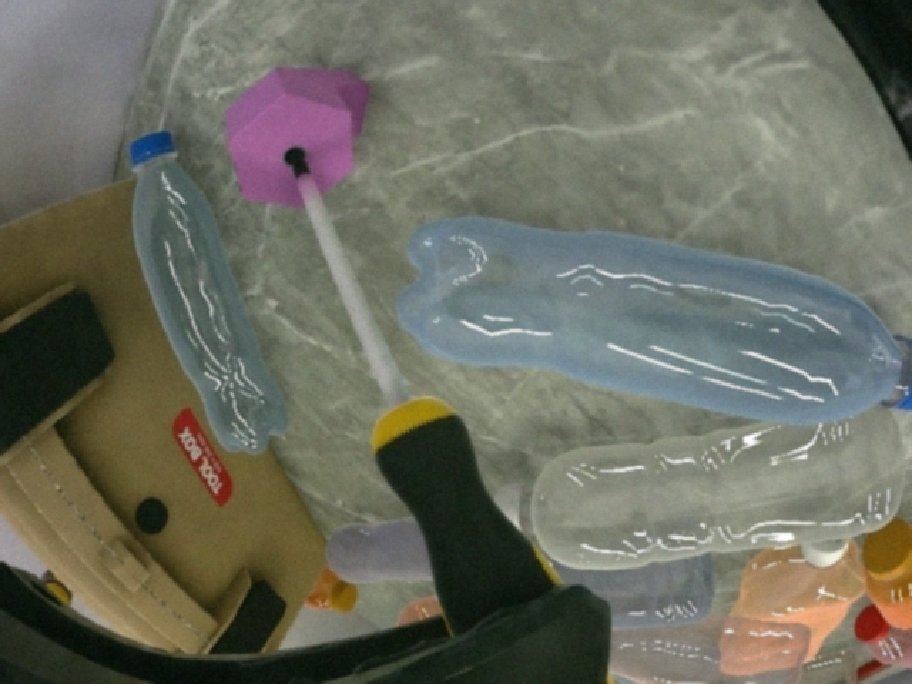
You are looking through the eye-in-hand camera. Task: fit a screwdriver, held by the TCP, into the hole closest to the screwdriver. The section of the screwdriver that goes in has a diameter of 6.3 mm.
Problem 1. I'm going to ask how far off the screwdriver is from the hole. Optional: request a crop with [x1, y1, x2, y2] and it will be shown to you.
[210, 120, 360, 270]
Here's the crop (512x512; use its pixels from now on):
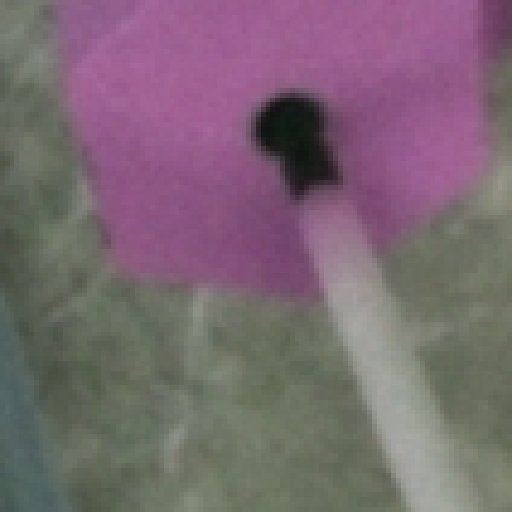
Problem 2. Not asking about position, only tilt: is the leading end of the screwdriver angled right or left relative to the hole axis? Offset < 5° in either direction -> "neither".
neither
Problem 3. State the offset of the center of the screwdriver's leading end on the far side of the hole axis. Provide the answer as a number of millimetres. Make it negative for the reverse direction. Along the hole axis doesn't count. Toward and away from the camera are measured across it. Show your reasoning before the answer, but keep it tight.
Leading end at (298, 139), hole at (289, 125)
Gap along the axis ≈ 0.1 mm
Pushed straight in, it lands at (297, 138)
Its miss has a component of 15.3 px away from the camera
Scale that way ≈ 7.84 px/mm
Offset = 15.3 / 7.84 = 2.0 mm
So: 2.0
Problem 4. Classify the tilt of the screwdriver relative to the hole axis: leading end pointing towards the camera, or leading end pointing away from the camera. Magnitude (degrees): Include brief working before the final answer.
Leading end at (298, 139)
50 mm back along its center line: (434, 481)
If it were straight, that would be at (416, 449)
The difference has a component of 38.8 px away from the camera
At about 8.38 px/mm, that's 38.8 / 8.38 = 4.6 mm
Its rear end leans asin(4.6 / 50) = 5° that way, so its leading end points towards the camera
So: towards, 5°
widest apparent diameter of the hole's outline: 70 px
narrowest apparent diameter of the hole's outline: 57 px
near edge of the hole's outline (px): (279, 98)
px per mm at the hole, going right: 9.6
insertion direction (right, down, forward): [-0.44, -0.78, 0.44]
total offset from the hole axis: 2.0 mm
